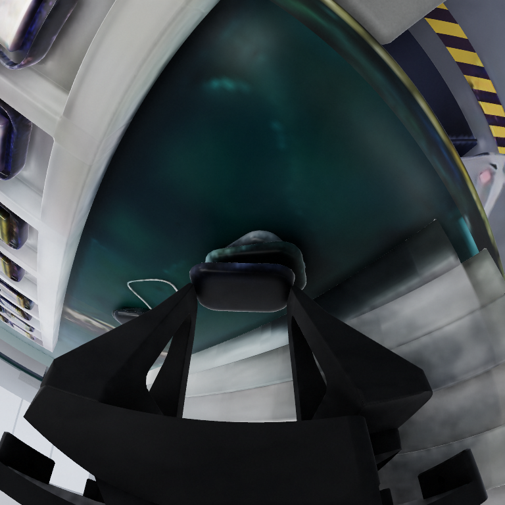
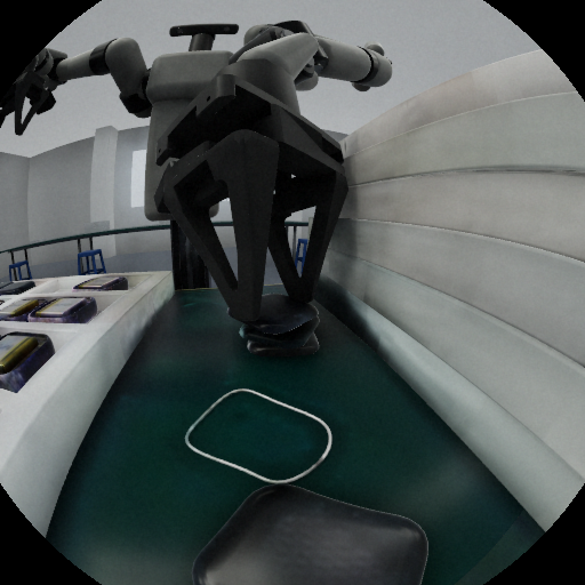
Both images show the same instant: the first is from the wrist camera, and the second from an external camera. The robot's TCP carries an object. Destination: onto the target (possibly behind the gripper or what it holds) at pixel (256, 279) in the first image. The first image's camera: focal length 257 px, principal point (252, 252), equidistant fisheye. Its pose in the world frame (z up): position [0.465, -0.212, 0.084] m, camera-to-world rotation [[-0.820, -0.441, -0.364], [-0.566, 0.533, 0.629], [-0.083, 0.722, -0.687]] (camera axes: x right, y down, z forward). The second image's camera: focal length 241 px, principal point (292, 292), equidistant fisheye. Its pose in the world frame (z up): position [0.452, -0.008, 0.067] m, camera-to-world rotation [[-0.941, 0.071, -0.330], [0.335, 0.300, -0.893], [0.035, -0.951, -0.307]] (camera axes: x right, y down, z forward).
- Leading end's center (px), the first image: (242, 288)
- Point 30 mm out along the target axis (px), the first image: (251, 336)
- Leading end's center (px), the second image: (274, 312)
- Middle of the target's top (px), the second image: (281, 319)
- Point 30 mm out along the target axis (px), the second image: (283, 268)
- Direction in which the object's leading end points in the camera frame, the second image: [-0.11, 0.95, 0.30]
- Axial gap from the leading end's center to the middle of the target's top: 6 mm
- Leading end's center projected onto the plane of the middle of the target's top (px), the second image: (274, 322)
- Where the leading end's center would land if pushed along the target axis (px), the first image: (243, 277)
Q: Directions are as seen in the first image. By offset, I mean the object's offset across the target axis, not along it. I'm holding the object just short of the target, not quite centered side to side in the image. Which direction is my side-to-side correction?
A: Rightward.
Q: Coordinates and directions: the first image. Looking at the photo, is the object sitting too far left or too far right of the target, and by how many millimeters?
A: Too far left, 6 mm
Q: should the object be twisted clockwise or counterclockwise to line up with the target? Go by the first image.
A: counterclockwise
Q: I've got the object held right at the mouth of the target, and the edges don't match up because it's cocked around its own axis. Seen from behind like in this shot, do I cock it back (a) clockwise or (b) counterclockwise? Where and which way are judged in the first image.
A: b
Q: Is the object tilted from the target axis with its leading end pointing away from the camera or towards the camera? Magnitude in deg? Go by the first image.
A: 3° towards
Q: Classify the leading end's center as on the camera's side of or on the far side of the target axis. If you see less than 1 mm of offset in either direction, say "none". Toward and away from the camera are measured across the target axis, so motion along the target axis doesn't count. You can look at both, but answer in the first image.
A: none
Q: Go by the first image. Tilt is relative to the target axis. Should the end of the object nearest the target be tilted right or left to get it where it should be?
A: right
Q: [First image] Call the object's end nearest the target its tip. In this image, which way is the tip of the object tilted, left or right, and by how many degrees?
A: Left, 3 degrees
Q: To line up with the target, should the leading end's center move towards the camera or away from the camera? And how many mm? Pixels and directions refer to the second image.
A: 4 mm away
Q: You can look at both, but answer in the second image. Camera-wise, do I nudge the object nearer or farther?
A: farther
